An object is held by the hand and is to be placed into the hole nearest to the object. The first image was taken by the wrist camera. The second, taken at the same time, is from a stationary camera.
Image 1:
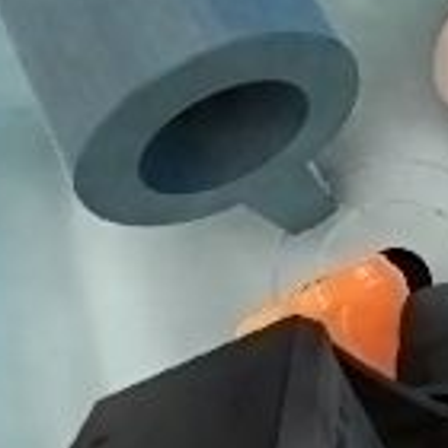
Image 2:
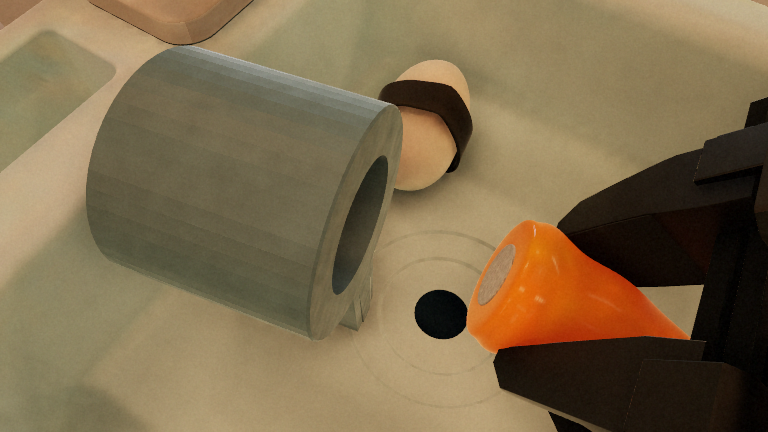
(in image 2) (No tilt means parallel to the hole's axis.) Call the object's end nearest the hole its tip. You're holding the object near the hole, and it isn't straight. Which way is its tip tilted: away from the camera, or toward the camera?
toward
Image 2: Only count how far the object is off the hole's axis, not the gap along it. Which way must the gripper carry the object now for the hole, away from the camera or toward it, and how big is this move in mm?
Toward the camera, 2.0 mm.
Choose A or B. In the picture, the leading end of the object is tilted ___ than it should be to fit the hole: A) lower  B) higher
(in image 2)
B
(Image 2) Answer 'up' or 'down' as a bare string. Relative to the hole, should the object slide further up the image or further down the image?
up
